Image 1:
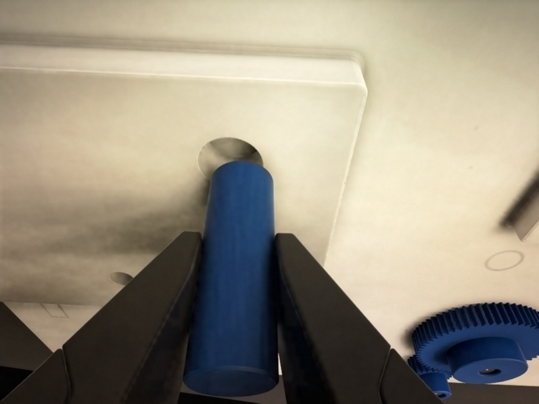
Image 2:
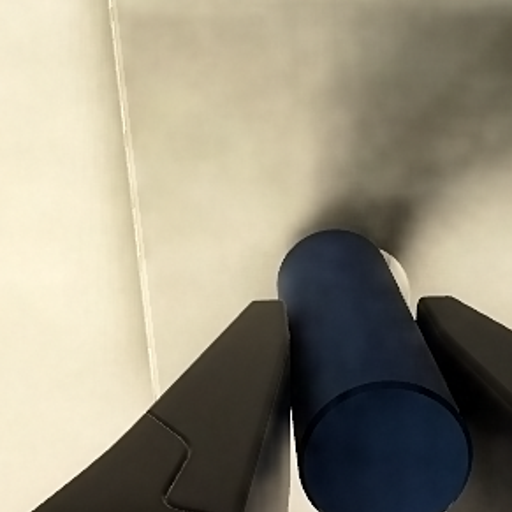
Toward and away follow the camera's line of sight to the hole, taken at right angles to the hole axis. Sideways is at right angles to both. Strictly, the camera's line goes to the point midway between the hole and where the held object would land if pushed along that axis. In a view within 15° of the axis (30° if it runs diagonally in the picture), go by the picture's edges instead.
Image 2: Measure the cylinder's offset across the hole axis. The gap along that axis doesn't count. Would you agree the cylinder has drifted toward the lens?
Yes
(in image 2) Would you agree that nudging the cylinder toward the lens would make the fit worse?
Yes
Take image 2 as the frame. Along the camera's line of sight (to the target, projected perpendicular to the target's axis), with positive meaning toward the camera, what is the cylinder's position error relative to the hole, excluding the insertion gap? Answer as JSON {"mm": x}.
{"mm": 5}
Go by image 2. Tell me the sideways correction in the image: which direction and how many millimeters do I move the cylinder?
Right, 2 mm
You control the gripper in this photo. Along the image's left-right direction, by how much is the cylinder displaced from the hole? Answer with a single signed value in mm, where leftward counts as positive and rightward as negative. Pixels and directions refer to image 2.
+2 mm
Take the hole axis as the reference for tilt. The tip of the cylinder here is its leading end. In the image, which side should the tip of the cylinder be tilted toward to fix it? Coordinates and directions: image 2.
Left
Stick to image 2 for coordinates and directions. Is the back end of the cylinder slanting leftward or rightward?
It slants leftward.
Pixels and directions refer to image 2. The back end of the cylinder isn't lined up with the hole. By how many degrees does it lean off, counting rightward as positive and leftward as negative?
-2°
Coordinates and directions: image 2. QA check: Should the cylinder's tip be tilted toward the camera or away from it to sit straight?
The tip should be tilted 3° toward the camera.
